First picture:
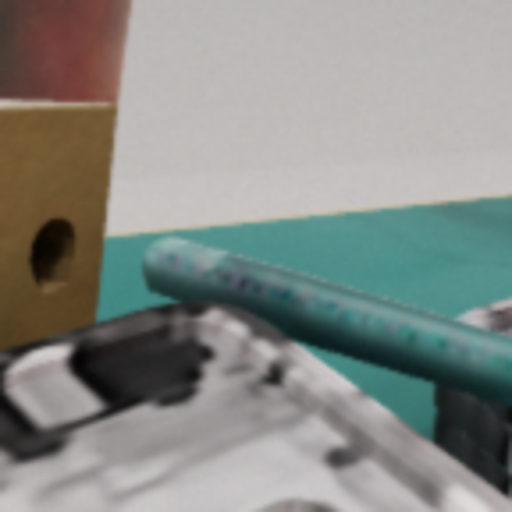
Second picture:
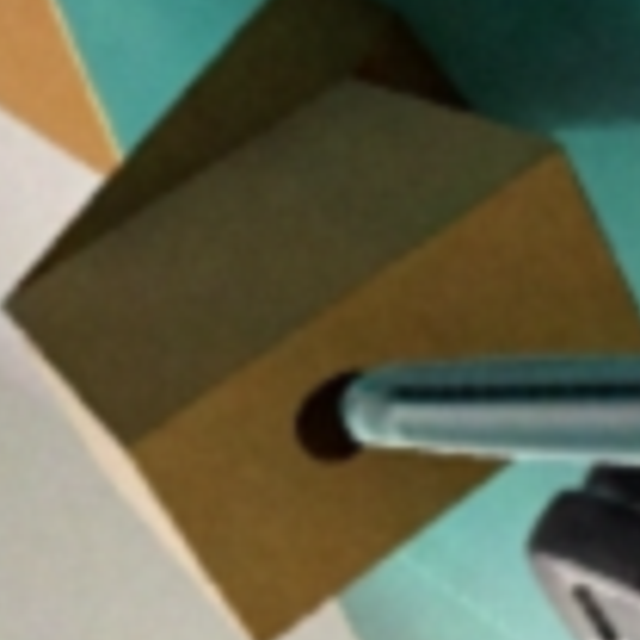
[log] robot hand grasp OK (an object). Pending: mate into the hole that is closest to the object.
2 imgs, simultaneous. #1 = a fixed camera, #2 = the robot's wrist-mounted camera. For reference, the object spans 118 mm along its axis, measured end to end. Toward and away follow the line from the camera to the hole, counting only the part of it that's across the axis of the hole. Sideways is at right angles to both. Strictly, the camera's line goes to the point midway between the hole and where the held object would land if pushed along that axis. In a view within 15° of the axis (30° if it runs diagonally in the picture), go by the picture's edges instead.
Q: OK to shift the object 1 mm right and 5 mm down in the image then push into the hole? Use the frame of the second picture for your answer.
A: No. Tilt the object's back end 8 degrees left and 14 degrees down in the image, pivoting on its leading end. Then make that move, and push it straight in.
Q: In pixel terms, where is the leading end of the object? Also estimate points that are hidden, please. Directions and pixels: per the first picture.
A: (150, 261)
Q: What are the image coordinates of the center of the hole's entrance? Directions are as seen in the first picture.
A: (54, 254)
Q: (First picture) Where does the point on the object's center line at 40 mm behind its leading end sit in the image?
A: (458, 354)
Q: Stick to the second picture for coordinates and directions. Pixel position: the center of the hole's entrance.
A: (338, 415)
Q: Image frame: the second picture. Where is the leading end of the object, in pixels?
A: (368, 401)
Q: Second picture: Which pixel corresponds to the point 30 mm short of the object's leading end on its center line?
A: (587, 406)
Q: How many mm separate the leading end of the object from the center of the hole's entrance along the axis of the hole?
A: 10 mm
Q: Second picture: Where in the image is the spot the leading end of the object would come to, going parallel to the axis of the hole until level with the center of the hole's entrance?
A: (321, 368)
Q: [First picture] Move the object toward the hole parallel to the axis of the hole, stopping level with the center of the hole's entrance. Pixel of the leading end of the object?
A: (80, 256)
